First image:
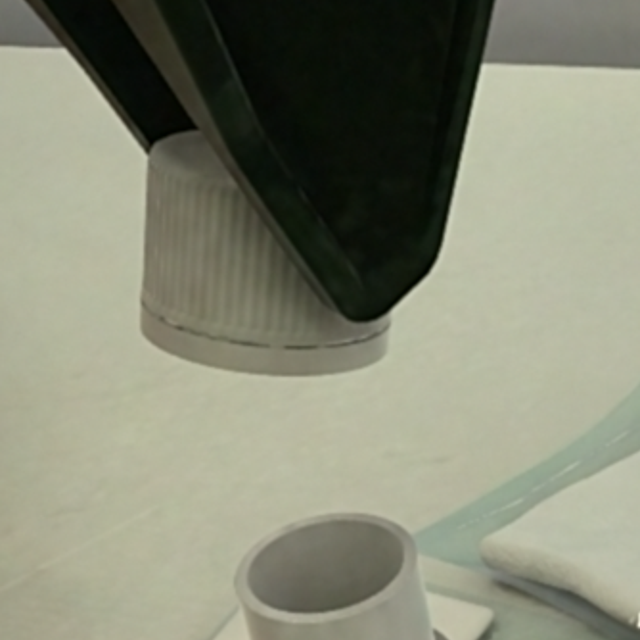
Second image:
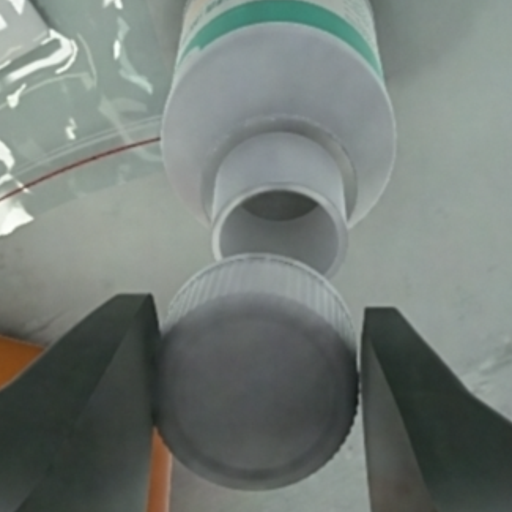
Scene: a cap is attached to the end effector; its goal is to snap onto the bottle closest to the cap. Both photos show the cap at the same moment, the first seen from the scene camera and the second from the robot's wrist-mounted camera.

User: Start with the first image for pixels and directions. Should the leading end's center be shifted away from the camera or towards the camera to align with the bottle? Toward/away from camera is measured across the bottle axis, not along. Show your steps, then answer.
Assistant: The first image: leading end at (266, 335), bottle at (325, 564)
The second image: leading end at (258, 347), bottle at (279, 242)
Let g be the gap along the axis, d the offset away from the first image's camera, and s the offset to the right in the first image
s ≈ -0.8 mm
In the first image it looks 26.8 mm out along the axis: 0.83 g + 0.56 d = 26.8
In the second image it looks -3.0 mm across the axis (right is positive): -0.92 d + 0.38 s = -3.0
Solving: g = 30.3 mm, d = 2.9 mm
So: towards
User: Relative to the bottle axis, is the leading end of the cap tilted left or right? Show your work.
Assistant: Leading end at (266, 335)
10 mm back along its center line: (271, 249)
If it were straight, that would be at (247, 255)
The difference has a component of 24.4 px right
At about 9.07 px/mm, that's 24.4 / 9.07 = 2.7 mm
Its rear end leans asin(2.7 / 10) = 16° that way, so its leading end points left
So: left
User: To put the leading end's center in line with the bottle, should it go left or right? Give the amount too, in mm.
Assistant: right, 0.8 mm
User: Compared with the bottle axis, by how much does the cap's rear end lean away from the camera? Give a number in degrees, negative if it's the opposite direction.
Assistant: 8
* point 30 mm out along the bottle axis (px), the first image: (276, 349)
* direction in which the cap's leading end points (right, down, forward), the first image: [-0.13, 0.88, 0.46]
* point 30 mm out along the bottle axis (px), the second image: (279, 348)
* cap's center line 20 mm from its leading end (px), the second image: (252, 396)
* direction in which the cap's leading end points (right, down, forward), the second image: [0.00, -0.29, 0.96]
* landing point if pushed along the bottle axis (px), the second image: (260, 241)
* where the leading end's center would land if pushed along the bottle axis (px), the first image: (316, 552)
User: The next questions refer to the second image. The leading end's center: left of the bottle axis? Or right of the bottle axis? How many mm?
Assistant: left, 3.0 mm
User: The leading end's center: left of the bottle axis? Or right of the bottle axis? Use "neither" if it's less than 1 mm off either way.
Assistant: left
